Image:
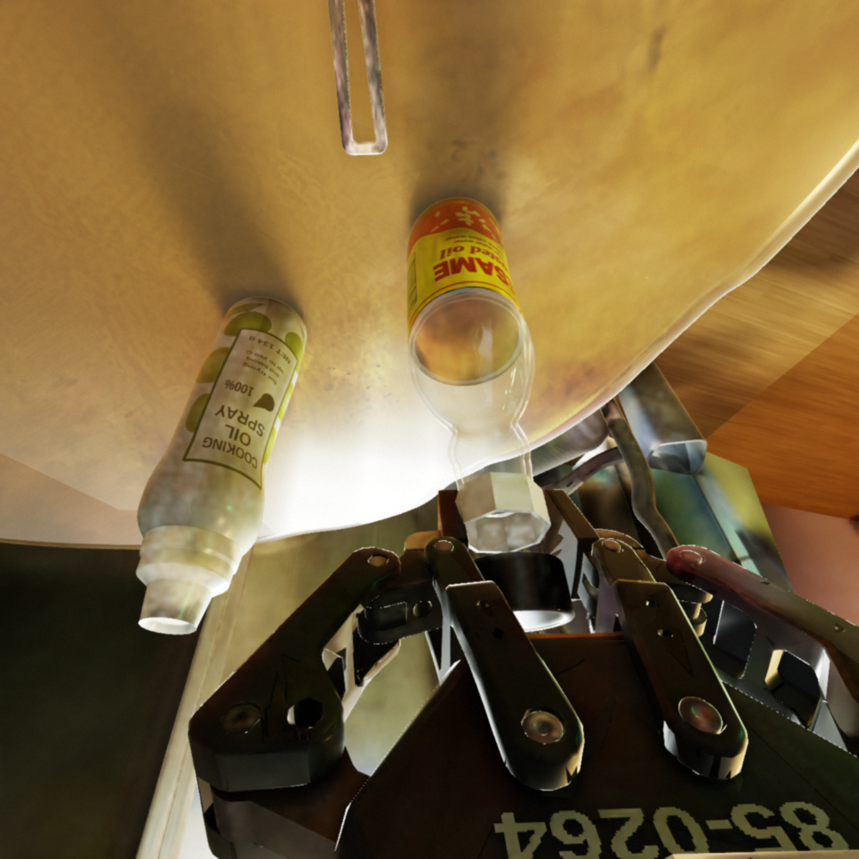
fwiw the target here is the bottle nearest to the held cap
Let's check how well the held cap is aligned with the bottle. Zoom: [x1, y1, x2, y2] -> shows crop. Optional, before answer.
[410, 460, 580, 630]
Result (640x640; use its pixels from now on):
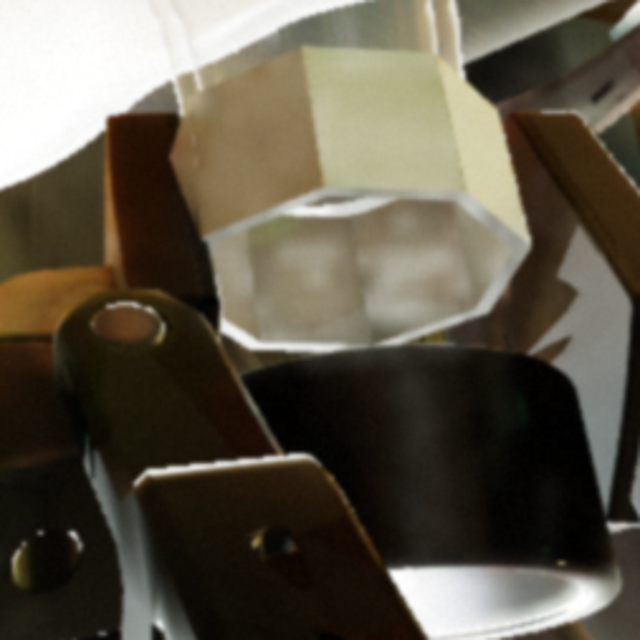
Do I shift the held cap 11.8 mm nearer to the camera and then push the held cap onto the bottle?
Not yet. Swing the held cap's rear end 7° nearer to the camera, pivoting on its leading end. Then make that move, and slide it straight on.
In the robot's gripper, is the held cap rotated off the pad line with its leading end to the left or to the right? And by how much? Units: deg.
1° left
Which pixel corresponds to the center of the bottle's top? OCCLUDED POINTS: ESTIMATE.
x=352, y=275
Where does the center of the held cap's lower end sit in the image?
x=373, y=407
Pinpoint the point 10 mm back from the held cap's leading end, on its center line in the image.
x=389, y=524
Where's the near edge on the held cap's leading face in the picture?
x=361, y=341
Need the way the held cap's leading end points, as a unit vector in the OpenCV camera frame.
[-0.04, -0.82, 0.57]
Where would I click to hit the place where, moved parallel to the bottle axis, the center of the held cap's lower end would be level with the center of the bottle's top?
x=361, y=337
